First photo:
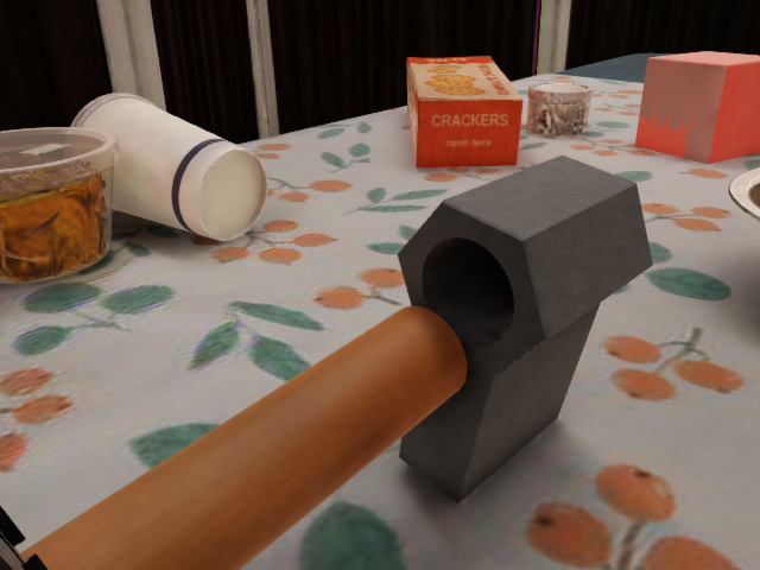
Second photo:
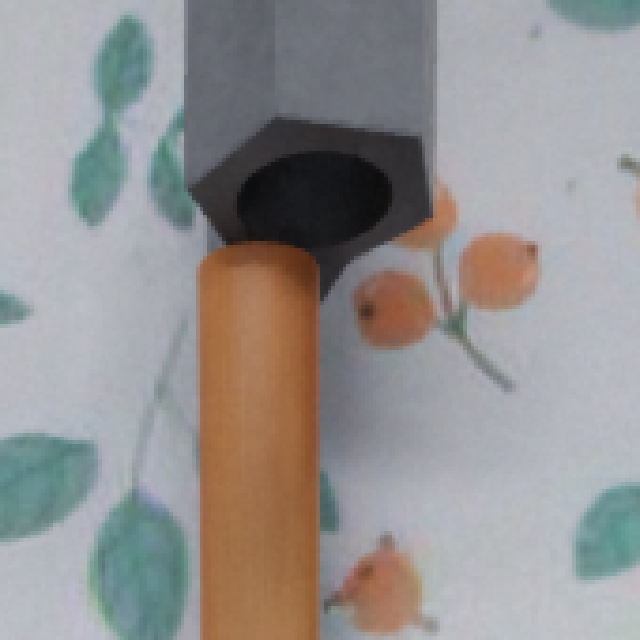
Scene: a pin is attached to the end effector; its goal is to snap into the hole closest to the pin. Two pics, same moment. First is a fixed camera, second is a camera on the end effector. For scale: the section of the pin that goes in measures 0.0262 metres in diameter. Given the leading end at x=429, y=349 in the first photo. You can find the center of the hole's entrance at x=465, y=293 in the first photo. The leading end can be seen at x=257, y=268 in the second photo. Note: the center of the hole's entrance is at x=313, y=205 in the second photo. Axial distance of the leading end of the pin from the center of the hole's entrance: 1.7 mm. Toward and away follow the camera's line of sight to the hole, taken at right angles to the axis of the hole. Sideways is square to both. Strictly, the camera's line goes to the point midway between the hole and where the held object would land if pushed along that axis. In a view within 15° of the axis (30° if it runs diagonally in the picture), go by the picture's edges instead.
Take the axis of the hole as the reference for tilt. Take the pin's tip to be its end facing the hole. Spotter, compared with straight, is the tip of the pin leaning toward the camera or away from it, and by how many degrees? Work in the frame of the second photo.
Toward the camera, 5°

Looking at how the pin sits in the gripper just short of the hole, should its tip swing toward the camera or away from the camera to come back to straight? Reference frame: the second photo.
Its tip should swing 5° away from the camera.

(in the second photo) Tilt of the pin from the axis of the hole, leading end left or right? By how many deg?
0°
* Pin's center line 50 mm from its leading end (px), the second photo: x=258, y=515
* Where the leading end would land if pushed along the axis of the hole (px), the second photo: x=257, y=259
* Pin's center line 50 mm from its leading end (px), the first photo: x=280, y=457
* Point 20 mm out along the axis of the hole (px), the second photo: x=312, y=318
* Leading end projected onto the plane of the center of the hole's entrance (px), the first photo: x=433, y=346
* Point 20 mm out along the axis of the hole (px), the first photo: x=410, y=323
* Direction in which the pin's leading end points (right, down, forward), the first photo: [0.68, -0.41, 0.61]

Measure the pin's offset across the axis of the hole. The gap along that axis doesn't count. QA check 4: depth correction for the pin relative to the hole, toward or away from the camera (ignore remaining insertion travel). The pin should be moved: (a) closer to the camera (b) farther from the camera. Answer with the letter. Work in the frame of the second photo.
a

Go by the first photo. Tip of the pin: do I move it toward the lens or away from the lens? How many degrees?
Away from the lens, 3°

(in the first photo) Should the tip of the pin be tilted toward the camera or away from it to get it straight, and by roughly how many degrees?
Away from the camera, 3°
